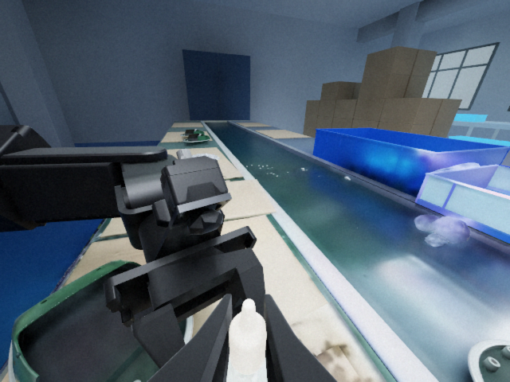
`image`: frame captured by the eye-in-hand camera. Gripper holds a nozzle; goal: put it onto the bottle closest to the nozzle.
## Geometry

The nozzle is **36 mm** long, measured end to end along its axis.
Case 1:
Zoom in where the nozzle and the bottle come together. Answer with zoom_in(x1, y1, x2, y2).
zoom_in(180, 242, 320, 382)
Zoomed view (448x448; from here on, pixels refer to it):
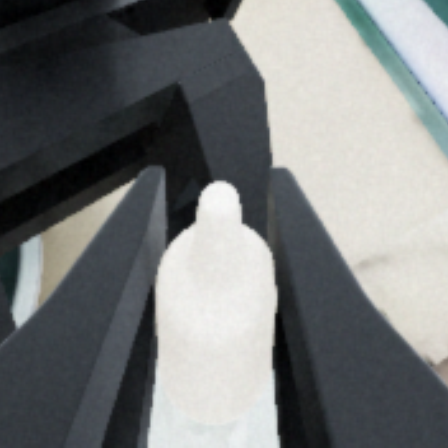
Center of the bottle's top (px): [203, 392]
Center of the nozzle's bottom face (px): [215, 349]
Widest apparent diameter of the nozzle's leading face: 140 px
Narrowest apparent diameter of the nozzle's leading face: 116 px
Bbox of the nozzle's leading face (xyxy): [157, 285, 273, 424]
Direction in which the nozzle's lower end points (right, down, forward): [0.00, 0.90, 0.44]
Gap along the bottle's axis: 7.5 mm
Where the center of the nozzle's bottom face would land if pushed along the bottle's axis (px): [215, 377]
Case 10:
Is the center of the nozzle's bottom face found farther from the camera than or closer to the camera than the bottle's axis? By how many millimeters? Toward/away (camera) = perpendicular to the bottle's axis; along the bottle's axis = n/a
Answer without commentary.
1.7 mm farther
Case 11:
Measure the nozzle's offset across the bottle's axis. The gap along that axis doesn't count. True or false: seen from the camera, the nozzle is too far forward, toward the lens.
False
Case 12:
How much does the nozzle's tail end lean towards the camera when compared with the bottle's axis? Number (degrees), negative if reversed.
2
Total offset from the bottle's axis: 2.5 mm
